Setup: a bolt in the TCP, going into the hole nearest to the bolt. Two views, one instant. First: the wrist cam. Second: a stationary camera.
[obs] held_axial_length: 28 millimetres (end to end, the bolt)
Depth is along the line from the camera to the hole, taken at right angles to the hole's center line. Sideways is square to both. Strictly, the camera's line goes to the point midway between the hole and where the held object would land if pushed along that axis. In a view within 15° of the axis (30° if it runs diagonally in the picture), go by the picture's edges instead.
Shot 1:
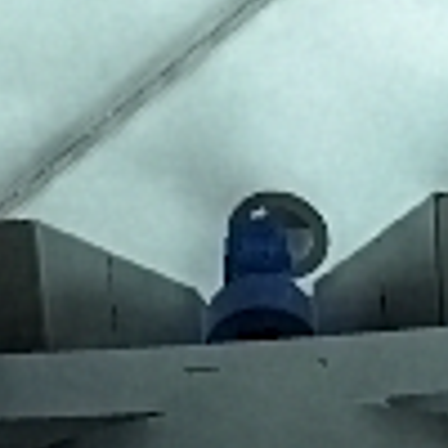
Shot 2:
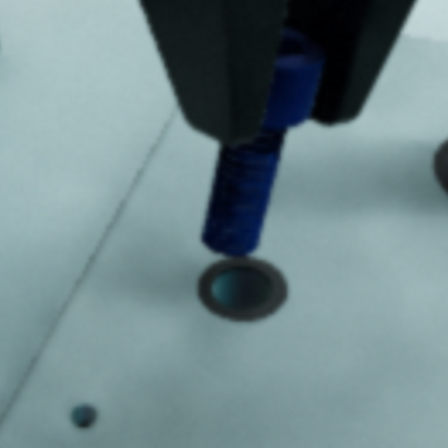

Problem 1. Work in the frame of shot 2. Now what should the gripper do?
Swing the bolt's rear end 8° to the left and 11° toward the viewer, pivoting on its leading end. Shift the bolt 2.3 mm to the right and 1.7 mm toward the viewer. Then guide it straight in.
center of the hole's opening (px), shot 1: (278, 236)
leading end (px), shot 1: (257, 246)
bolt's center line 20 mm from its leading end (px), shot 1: (260, 322)
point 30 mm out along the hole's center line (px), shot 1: (224, 367)
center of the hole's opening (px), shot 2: (242, 287)
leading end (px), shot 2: (229, 242)
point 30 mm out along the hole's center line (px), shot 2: (254, 113)
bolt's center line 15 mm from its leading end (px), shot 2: (251, 145)
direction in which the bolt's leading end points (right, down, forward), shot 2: [-0.11, 0.72, 0.69]
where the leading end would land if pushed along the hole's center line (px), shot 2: (227, 279)
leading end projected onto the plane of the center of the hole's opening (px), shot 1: (269, 217)
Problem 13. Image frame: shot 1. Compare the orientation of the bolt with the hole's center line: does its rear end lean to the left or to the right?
right
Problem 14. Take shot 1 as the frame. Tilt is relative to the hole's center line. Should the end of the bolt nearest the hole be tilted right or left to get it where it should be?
right
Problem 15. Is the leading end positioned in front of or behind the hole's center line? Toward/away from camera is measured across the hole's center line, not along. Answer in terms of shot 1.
in front
